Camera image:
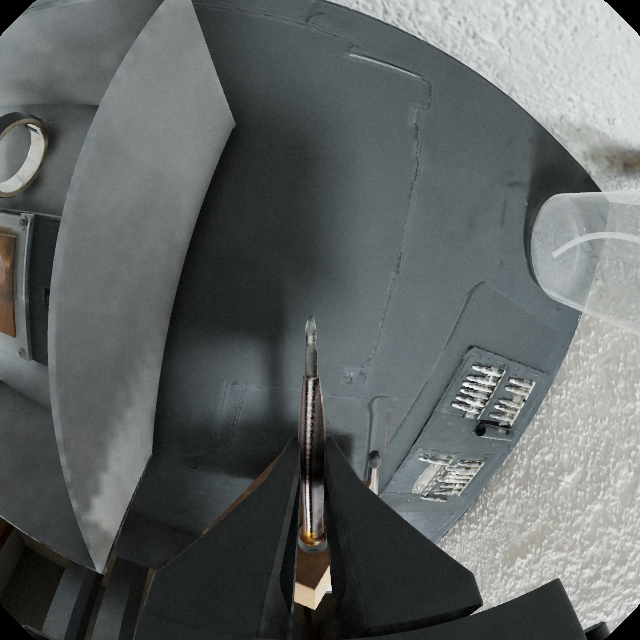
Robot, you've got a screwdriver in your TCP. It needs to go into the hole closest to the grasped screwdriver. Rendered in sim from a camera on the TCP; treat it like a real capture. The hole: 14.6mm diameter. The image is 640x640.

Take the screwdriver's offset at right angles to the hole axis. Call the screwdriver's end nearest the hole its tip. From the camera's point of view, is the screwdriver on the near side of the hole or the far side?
The far side.
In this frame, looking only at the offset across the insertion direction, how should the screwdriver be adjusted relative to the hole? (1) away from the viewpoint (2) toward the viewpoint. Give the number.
2
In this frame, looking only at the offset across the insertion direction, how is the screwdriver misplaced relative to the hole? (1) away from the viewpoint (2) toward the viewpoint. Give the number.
1
